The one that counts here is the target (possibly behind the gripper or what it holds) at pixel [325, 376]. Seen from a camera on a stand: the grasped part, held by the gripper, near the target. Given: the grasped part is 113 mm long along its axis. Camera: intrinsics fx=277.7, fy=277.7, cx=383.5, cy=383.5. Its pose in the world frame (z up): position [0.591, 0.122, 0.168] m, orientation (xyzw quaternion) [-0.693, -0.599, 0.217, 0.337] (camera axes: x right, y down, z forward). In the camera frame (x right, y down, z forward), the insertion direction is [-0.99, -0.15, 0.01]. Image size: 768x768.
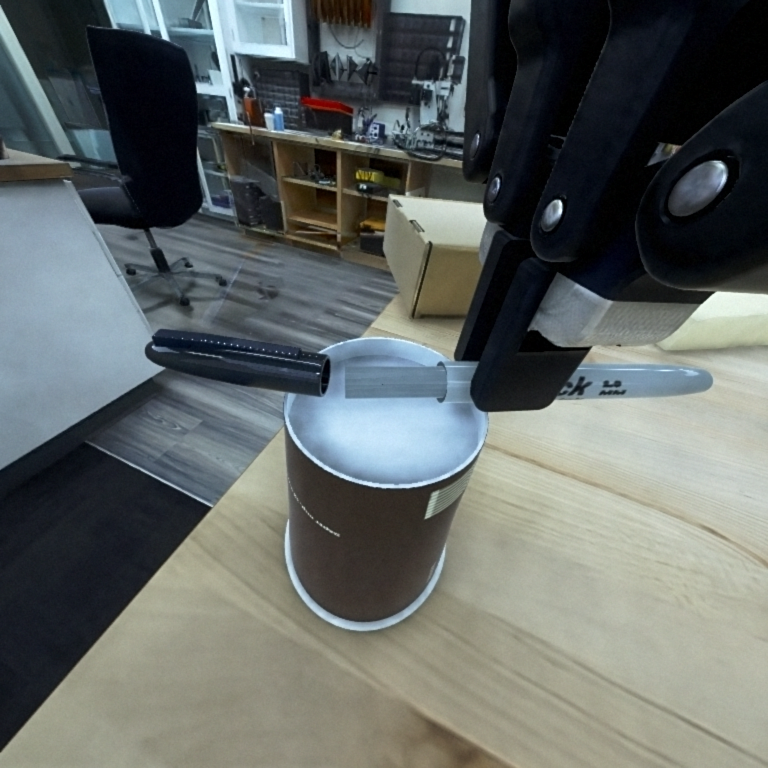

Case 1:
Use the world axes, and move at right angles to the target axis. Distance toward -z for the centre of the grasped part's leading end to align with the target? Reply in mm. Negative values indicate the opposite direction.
1.8
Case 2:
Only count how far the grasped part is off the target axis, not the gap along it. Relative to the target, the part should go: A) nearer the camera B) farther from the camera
B
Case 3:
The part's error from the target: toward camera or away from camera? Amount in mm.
Toward camera, 3.6 mm.
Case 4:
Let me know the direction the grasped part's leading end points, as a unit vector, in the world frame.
[-0.10, -1.00, -0.02]
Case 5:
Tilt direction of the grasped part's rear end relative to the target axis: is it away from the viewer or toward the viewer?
Away
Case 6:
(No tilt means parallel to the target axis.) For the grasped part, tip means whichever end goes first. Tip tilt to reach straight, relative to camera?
8° away from the camera.
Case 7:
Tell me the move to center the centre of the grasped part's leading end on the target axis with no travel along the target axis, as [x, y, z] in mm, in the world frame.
[-3.1, 1.0, -1.8]
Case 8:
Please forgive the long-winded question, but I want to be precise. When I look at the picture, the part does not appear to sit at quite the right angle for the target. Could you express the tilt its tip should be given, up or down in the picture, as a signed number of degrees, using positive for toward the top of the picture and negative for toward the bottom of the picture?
+9°
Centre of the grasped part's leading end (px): (345, 382)
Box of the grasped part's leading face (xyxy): [345, 366, 345, 399]
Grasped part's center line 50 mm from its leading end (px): (517, 381)
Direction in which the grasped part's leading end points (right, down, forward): [-0.99, 0.01, -0.12]
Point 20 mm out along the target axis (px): (395, 386)
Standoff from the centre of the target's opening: 6.3 mm
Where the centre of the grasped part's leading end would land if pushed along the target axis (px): (322, 379)
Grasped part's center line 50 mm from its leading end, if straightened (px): (528, 409)
